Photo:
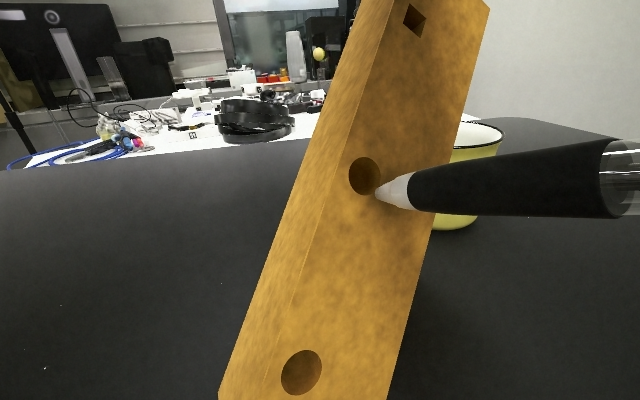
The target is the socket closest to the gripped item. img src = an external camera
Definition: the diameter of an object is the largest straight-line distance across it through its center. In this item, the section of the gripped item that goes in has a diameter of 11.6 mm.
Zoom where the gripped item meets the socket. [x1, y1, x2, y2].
[300, 70, 470, 240]
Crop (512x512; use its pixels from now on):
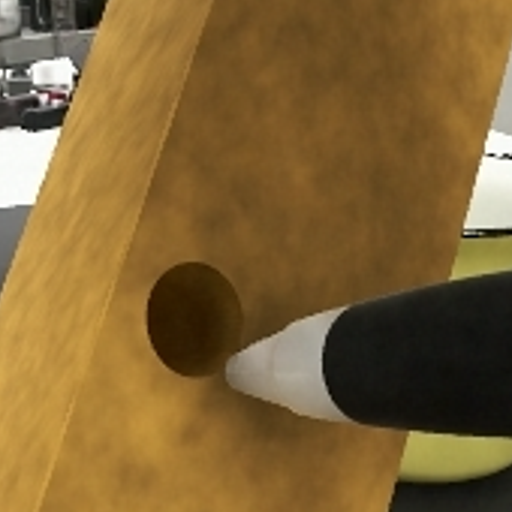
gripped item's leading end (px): (238, 372)
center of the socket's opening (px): (196, 320)
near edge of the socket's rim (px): (146, 324)
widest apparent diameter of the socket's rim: 117 px
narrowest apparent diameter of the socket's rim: 96 px
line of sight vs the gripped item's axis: 36 degrees
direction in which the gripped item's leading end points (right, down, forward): [-0.39, 0.02, 0.92]
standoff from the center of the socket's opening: 1 mm
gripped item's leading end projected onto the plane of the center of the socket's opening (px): (234, 372)
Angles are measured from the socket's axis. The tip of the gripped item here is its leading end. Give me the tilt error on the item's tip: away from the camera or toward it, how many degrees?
Away from the camera, 2°
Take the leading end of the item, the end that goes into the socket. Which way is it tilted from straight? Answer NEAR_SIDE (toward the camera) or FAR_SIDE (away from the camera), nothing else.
FAR_SIDE
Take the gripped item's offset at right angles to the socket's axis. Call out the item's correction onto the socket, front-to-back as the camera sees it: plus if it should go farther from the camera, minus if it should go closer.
-4 mm
